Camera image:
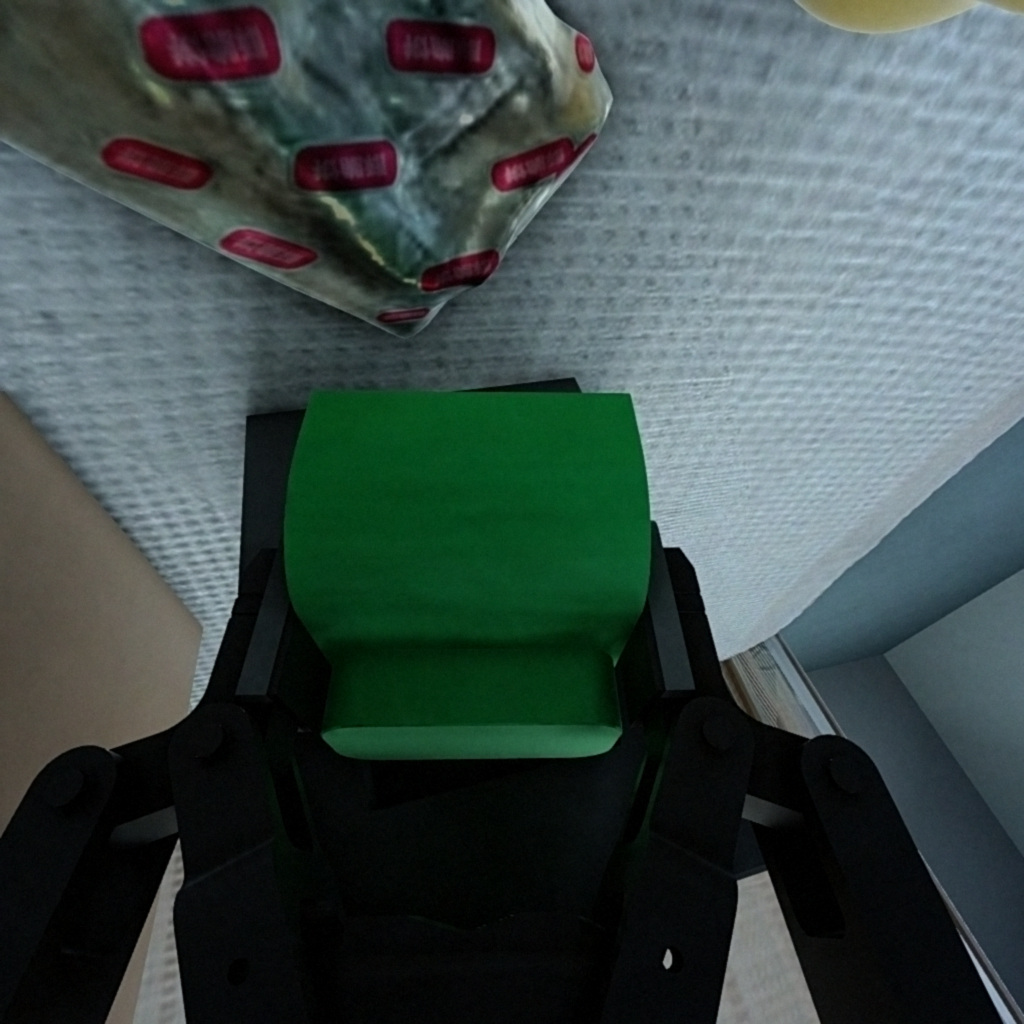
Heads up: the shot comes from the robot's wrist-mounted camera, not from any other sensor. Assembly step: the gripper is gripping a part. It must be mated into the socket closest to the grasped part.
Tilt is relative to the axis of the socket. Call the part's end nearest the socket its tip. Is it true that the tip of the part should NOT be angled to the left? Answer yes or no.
no
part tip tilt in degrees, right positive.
2
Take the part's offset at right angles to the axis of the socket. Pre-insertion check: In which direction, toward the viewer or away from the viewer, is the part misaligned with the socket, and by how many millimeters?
Away from the viewer, 3.2 mm
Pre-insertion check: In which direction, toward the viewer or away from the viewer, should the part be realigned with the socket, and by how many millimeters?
Toward the viewer, 3.2 mm
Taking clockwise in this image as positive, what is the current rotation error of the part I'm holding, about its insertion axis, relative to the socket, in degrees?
+13°
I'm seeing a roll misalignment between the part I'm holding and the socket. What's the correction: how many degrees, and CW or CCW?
13° CCW
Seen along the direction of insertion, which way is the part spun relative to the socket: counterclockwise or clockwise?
It's spun clockwise.
